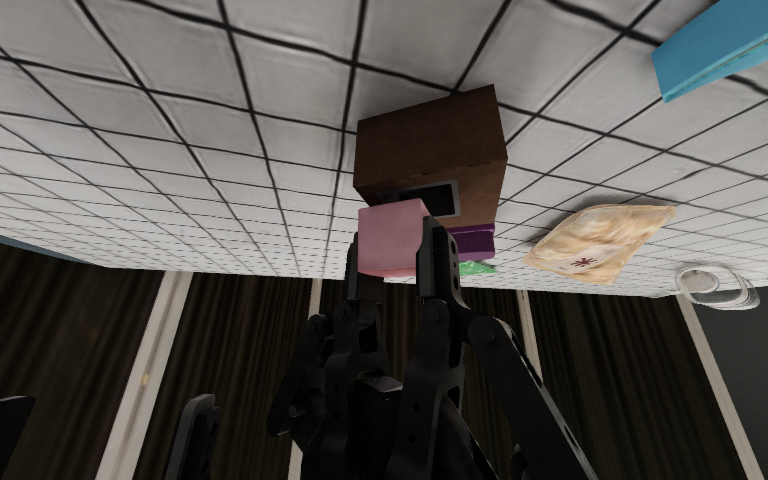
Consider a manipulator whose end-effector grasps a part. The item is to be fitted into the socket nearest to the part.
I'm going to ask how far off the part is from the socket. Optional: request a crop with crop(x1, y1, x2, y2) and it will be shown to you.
crop(280, 120, 500, 340)
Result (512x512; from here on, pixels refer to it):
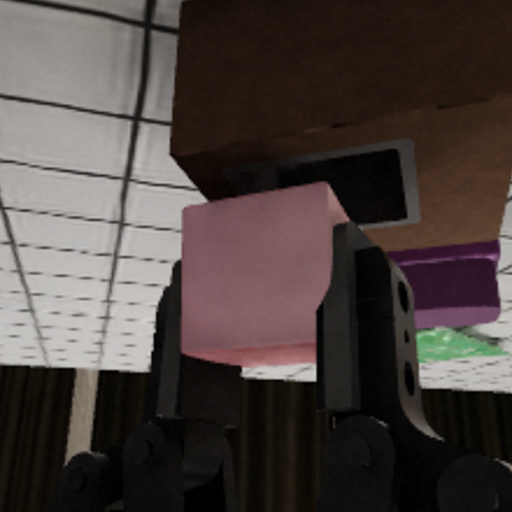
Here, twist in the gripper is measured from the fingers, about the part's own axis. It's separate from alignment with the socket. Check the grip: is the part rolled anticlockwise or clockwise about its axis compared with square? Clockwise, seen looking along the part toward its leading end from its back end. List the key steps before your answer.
Across its leading end, its midline runs from (210, 228) to (343, 207)
Square in the fingers, that would run from (216, 232) to (339, 202)
So it's rolled about 11° clockwise
So: clockwise
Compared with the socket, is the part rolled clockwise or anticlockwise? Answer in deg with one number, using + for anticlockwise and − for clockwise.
+3
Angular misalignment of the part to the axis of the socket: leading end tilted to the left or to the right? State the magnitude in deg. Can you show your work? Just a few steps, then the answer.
Leading end at (274, 218)
30 mm back along its center line: (279, 345)
If it were straight, that would be at (274, 343)
The difference has a component of 4.4 px to the right
At about 4.58 px/mm, that's 4.4 / 4.58 = 1.0 mm
Its back end leans asin(1.0 / 30) = 2° that way, so its leading end points to the left
So: 2° left
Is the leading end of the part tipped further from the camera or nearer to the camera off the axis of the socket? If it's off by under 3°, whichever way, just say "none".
nearer
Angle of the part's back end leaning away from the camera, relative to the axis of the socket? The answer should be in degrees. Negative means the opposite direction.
+6
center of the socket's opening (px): (328, 198)
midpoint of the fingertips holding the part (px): (275, 281)
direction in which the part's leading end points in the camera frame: [-0.02, -0.97, 0.26]
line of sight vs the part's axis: 69°
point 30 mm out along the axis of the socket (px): (333, 322)
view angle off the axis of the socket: 62°
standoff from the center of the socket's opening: 4.3 mm
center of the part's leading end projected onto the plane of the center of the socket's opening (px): (274, 202)
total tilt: 6°
